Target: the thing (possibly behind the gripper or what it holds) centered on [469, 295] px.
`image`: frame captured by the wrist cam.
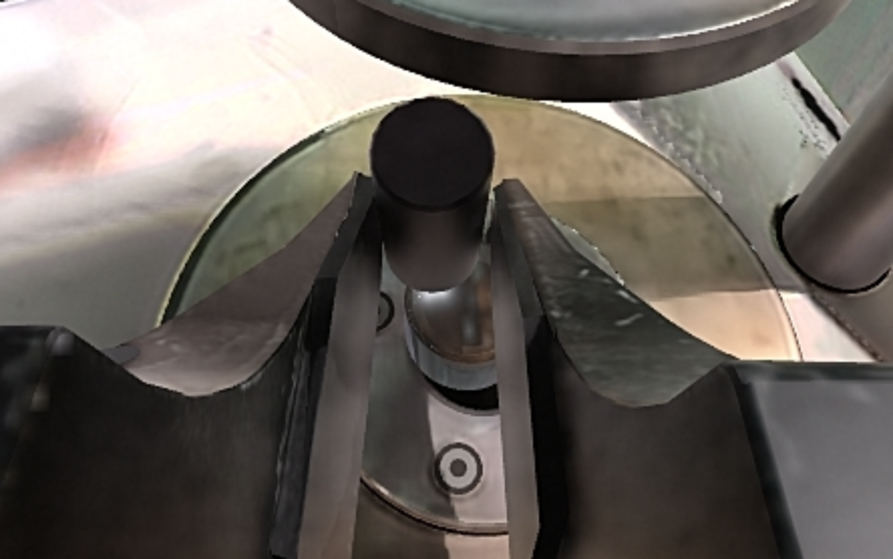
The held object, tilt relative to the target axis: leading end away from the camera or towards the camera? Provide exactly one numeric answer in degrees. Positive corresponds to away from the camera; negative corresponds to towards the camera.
9.2
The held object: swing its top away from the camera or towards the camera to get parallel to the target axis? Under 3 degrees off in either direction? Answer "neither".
Away
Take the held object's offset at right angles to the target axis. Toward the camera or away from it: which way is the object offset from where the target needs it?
Away
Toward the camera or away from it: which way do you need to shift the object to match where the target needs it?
Toward
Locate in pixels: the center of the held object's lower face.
(432, 246)
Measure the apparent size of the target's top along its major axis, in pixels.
130
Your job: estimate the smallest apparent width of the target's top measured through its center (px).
121
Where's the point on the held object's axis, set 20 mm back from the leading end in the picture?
(432, 210)
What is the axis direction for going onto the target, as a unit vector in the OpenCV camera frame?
[-0.02, 0.59, 0.80]
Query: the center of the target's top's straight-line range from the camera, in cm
16.1 cm
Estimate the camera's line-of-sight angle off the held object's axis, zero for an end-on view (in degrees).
17.1
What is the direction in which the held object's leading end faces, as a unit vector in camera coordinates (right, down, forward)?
[0.00, 0.46, 0.89]
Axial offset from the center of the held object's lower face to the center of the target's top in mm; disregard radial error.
4.3 mm
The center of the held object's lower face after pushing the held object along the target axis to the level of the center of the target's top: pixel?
(432, 256)
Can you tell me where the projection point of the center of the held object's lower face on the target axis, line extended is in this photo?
(470, 286)
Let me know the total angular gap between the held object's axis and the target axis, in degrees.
9.2
